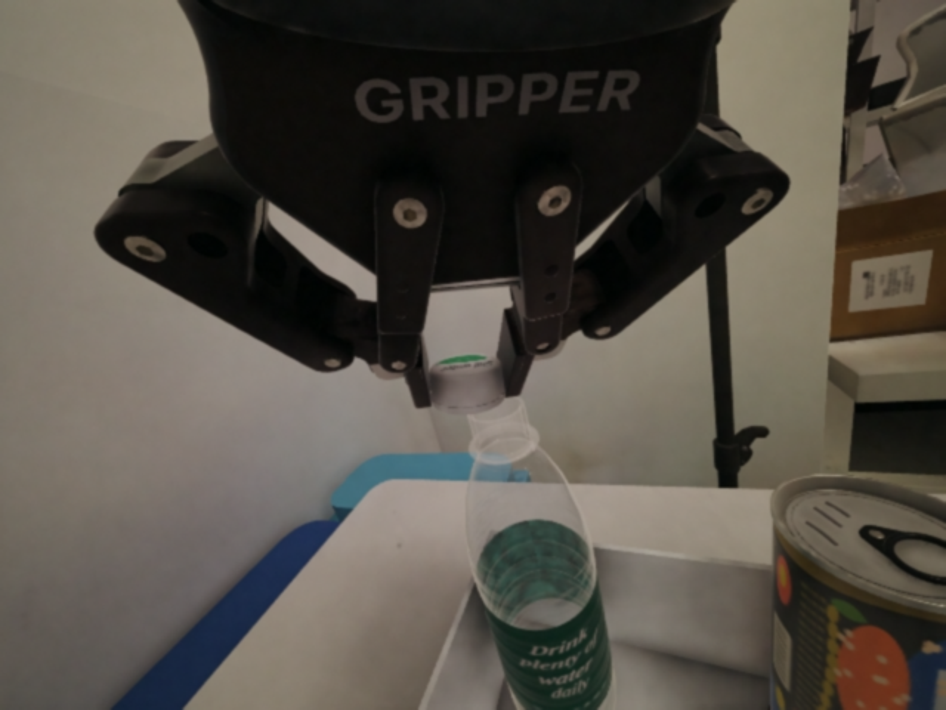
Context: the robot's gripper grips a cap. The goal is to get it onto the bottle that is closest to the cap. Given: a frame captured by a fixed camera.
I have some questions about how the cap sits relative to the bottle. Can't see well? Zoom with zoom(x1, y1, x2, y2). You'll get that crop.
zoom(370, 280, 550, 460)
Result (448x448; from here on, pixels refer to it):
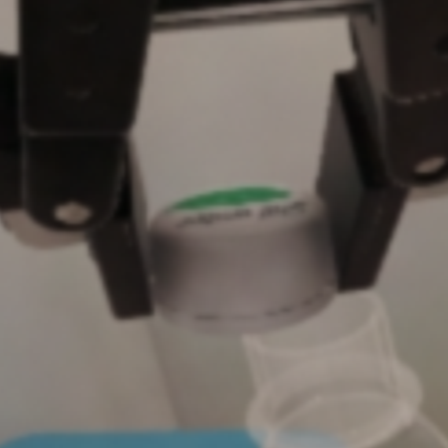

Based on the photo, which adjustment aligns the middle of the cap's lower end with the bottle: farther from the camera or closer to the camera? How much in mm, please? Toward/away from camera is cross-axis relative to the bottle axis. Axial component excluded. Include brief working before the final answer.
Lower end at x=246, y=294, bottle at x=311, y=317
Gap along the axis ≈ 4.9 mm
Pushed straight on, it lands at x=252, y=318
Its miss has a component of 13.8 px farther from the camera
Scale that way ≈ 2.4 px/mm
Offset = 13.8 / 2.4 = 5.8 mm
Final answer: 5.8 mm closer

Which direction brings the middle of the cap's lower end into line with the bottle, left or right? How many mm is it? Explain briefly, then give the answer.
Lower end at x=246, y=294, bottle at x=311, y=317
Gap along the axis ≈ 4.9 mm
Pushed straight on, it lands at x=252, y=318
Its miss has a component of 57.8 px left
Scale that way ≈ 5.6 px/mm
Offset = 57.8 / 5.6 = 10.3 mm
Final answer: 10.3 mm right

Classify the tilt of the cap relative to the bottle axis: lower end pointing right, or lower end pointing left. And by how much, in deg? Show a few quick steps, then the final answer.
Lower end at x=246, y=294
10 mm back along its center line: x=240, y=242
If it were straight, that would be at x=232, y=243
The difference has a component of 8.4 px right
At about 5.66 px/mm, that's 8.4 / 5.66 = 1.5 mm
Its top leans asin(1.5 / 10) = 9° that way, so its lower end points left
Final answer: 9° left

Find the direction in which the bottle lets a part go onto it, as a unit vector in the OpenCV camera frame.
[0.24, 0.93, 0.27]

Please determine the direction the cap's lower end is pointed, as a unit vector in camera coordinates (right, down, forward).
[0.09, 0.95, 0.29]
